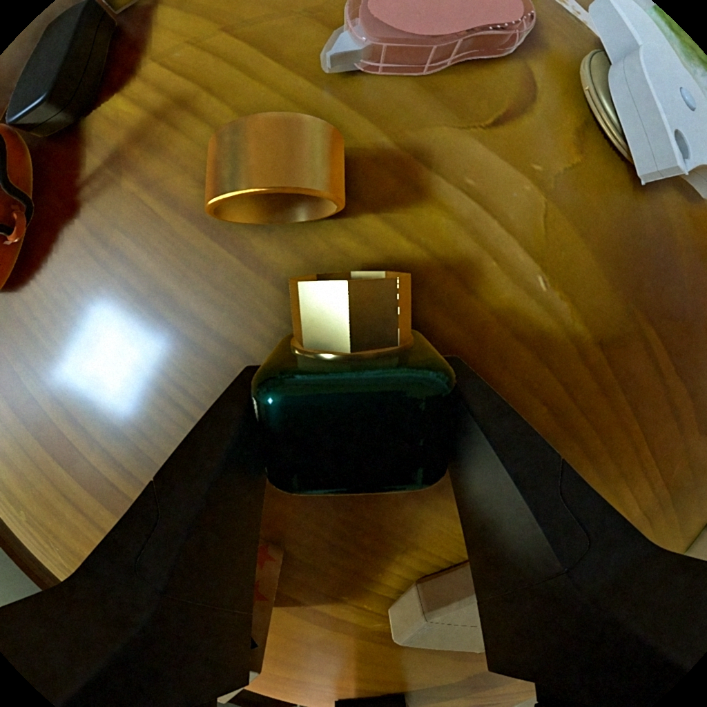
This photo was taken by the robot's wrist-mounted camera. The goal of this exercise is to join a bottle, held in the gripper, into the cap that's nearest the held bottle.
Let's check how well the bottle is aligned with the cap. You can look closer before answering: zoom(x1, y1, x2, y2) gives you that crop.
zoom(230, 80, 650, 500)
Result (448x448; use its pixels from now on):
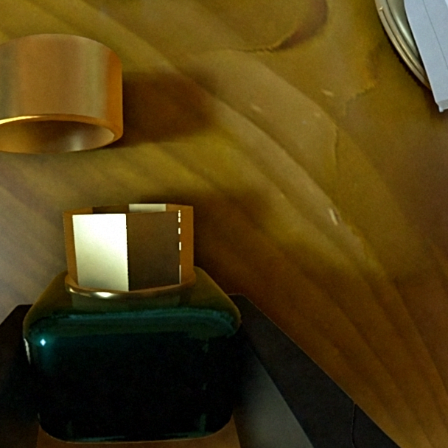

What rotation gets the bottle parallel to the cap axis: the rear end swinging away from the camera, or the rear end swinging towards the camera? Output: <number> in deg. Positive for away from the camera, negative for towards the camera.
-5

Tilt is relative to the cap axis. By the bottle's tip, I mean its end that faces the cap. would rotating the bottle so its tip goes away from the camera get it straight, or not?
yes

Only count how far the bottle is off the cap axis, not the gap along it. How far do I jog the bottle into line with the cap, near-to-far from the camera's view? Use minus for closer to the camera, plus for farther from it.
+3.2 mm

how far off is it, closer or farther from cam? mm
closer, 3.2 mm

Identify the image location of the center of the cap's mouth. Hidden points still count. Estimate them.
(47, 139)

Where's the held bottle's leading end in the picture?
(127, 206)

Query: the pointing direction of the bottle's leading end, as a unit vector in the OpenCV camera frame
[-0.03, -0.96, -0.29]

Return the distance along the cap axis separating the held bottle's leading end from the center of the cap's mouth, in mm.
14.7

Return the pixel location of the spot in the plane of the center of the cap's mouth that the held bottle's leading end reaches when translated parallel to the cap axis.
(125, 133)

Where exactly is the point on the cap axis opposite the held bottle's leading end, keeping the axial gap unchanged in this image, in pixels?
(48, 210)
